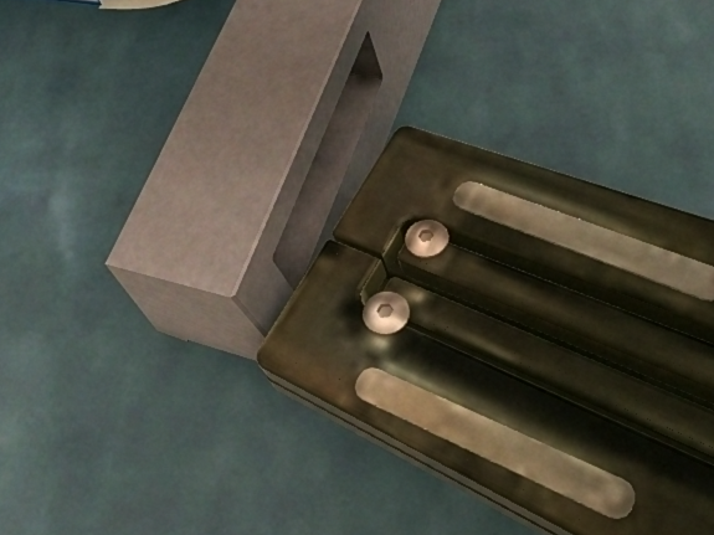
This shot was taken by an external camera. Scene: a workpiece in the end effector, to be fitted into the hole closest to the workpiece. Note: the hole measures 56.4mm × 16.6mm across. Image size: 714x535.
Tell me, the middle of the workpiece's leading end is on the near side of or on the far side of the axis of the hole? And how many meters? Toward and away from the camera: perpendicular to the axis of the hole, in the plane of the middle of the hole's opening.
0.0115 m to the near side
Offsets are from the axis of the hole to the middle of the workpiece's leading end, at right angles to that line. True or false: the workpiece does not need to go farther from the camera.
False
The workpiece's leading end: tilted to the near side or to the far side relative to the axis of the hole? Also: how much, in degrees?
4° to the far side
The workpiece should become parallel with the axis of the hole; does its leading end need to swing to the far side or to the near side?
Near side
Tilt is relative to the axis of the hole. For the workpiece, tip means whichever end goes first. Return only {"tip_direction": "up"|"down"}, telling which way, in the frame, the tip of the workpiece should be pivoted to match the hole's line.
{"tip_direction": "down"}
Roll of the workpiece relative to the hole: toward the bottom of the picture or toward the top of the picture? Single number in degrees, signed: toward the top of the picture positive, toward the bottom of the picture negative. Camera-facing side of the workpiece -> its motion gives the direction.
1
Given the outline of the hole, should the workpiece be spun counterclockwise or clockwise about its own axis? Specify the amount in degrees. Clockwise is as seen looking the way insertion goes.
1° counterclockwise
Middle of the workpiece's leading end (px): [337, 254]
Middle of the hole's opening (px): [332, 159]
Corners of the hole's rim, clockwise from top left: [368, 29], [383, 77], [296, 294], [271, 258]
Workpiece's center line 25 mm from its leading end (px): [456, 304]
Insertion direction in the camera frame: [-0.86, -0.19, 0.48]
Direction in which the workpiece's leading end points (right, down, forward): [-0.79, -0.35, 0.51]
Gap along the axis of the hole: 0.0096 m
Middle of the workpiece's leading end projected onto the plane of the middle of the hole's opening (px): [293, 244]
